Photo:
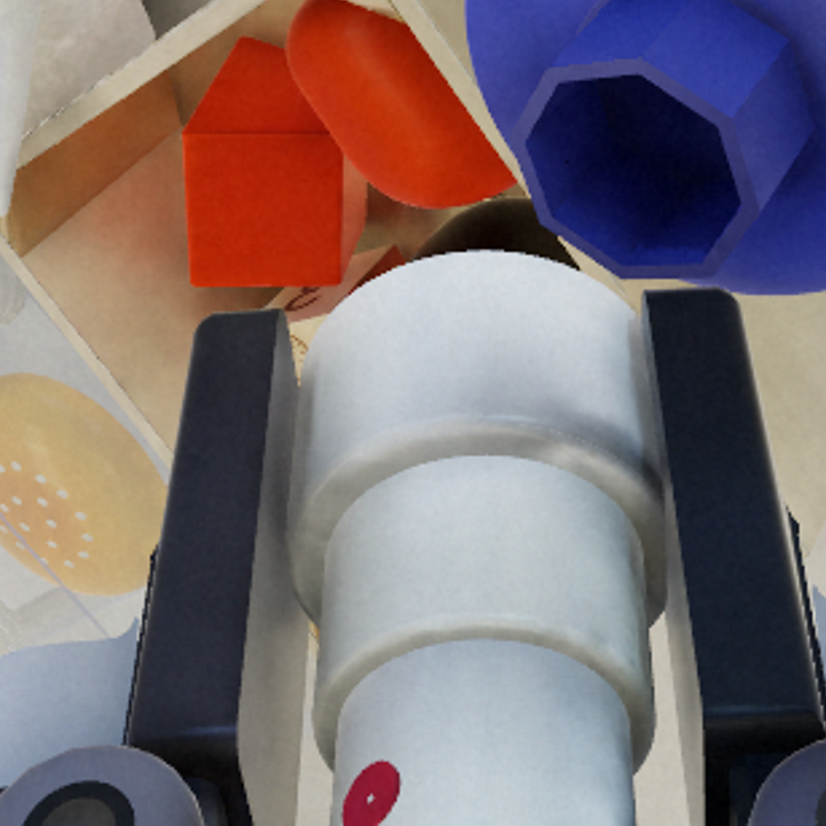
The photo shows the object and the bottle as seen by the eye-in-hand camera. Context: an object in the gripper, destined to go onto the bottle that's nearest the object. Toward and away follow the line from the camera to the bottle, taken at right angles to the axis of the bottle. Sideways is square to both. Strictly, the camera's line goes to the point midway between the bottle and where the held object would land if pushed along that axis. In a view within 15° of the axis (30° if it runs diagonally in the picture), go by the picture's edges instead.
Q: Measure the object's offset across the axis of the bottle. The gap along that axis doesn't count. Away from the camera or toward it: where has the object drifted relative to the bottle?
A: Away from it

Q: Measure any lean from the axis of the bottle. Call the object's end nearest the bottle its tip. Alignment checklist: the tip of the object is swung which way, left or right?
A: left

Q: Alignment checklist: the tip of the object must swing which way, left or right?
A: right
